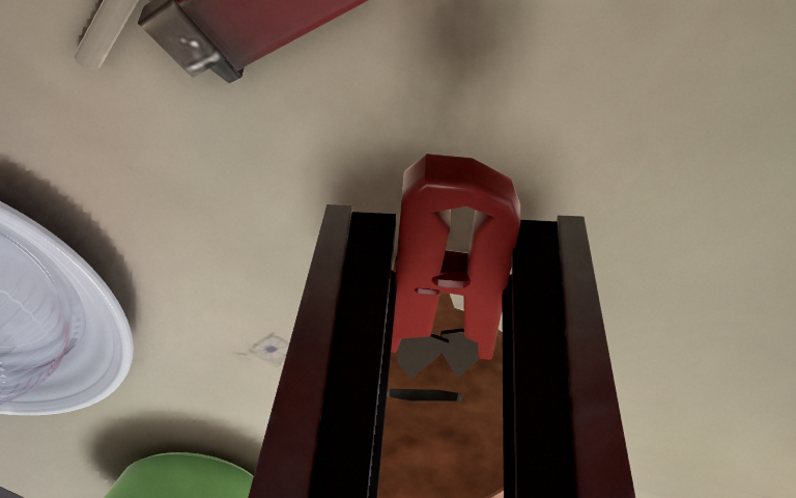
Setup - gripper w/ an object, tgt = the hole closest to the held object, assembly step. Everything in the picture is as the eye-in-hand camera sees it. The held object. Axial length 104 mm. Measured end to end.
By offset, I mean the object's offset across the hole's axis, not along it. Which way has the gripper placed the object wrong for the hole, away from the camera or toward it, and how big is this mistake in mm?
Toward the camera, 5.4 mm.
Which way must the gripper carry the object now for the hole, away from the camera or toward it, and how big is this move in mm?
Away from the camera, 5.4 mm.
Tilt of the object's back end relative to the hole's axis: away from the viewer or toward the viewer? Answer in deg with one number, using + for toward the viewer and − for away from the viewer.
+18.8
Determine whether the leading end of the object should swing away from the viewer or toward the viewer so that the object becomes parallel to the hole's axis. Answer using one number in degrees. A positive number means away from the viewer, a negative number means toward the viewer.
-18.8
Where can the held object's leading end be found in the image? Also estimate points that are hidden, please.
(434, 376)
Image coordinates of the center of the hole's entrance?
(424, 395)
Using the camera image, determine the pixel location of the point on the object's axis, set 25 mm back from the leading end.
(439, 347)
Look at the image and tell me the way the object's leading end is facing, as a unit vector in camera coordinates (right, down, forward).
[-0.01, 0.42, 0.91]
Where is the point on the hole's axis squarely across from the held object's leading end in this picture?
(429, 358)
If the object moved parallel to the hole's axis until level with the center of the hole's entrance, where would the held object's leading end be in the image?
(428, 412)
